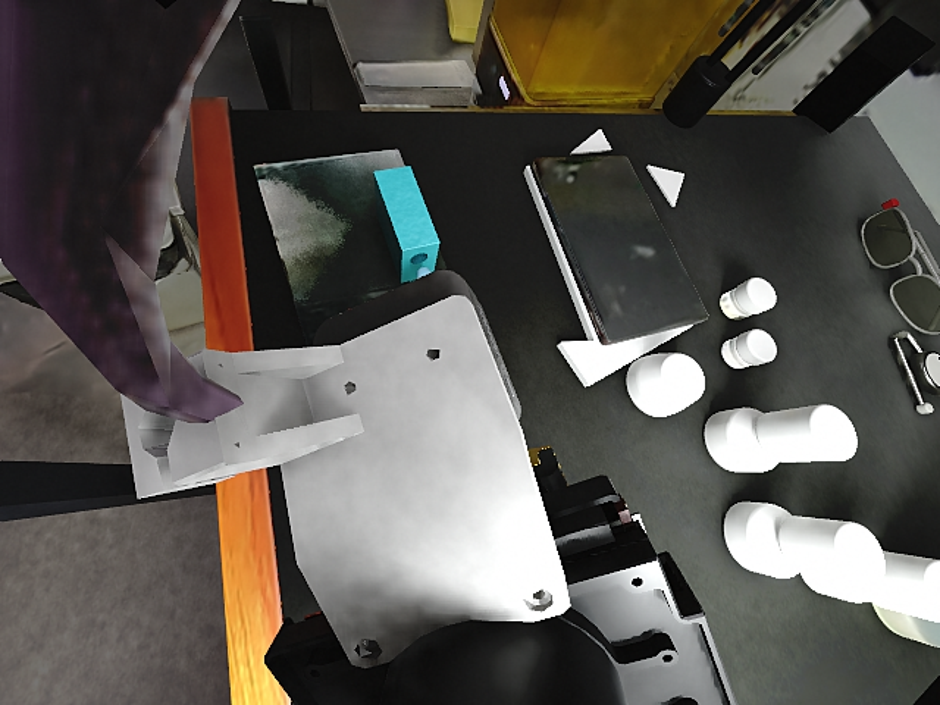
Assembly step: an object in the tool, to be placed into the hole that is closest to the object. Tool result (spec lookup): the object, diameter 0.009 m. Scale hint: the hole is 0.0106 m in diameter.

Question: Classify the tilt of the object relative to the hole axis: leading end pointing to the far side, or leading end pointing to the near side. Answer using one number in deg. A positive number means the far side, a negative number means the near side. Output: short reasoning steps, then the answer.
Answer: If it were straight, the object would be seen about 64° from end-on
It's seen about 65° from end-on
Its tail end leans 65 - 64 = 1° to the far side, so its leading end points to the near side
Answer: -1
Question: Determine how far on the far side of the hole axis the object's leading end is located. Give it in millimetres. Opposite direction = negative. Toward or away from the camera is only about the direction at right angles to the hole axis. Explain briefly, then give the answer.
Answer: Leading end at [422, 270], hole at [419, 258]
Gap along the axis ≈ 9.2 mm
Pushed straight in, it lands at [417, 256]
Its miss has a component of 2.8 px to the near side
Scale that way ≈ 0.89 px/mm
Offset = 2.8 / 0.89 = 3.1 mm
Answer: -3.1
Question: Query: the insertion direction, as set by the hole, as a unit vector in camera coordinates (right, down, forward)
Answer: [-0.35, -0.91, 0.21]
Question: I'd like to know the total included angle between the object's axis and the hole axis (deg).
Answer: 2 deg
